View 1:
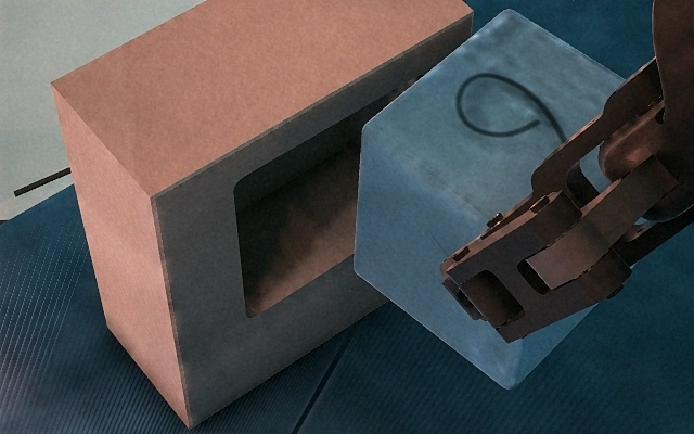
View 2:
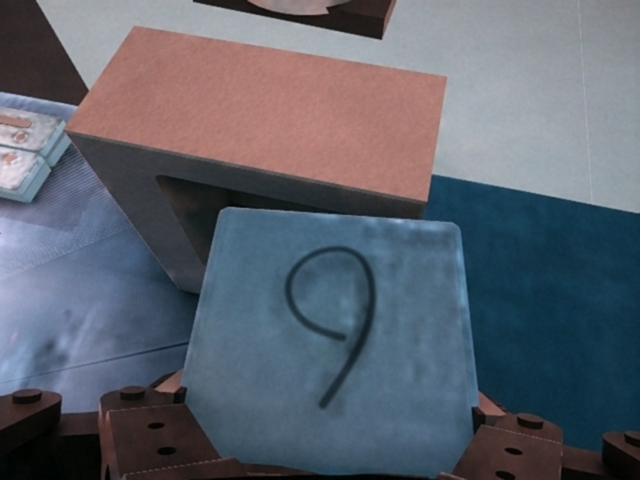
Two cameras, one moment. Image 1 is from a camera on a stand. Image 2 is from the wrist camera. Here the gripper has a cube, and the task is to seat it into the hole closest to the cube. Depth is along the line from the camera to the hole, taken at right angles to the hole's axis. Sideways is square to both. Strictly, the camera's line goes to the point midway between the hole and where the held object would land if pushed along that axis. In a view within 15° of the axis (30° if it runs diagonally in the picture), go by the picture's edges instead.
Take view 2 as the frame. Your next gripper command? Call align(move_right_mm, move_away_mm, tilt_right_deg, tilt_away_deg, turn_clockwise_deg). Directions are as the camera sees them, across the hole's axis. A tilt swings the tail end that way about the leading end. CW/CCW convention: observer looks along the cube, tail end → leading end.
align(-26.5, 22.1, -10, 1, -2)
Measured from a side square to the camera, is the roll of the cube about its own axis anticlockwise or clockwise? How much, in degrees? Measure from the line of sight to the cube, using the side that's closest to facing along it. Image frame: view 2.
clockwise, 2°
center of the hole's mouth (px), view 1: x=333, y=199
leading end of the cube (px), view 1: x=427, y=139
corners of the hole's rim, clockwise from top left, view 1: x=232, y=183, x=427, y=69, x=417, y=214, x=246, y=322
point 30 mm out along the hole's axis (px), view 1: x=392, y=260
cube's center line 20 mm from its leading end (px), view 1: x=476, y=173
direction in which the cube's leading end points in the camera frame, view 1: [-0.74, -0.55, 0.39]
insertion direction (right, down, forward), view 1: [-0.61, -0.64, 0.47]
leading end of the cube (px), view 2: x=334, y=264
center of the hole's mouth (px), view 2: x=266, y=246
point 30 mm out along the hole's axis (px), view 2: x=243, y=315
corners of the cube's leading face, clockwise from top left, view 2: x=219, y=203, x=463, y=219, x=411, y=305, x=249, y=294
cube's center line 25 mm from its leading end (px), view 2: x=331, y=333
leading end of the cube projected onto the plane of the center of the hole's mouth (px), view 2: x=340, y=241
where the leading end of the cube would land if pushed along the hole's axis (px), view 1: x=408, y=121
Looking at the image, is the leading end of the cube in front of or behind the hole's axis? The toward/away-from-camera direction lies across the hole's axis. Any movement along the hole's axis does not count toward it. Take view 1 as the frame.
in front
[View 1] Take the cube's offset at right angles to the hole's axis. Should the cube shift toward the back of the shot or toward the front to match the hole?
Toward the back
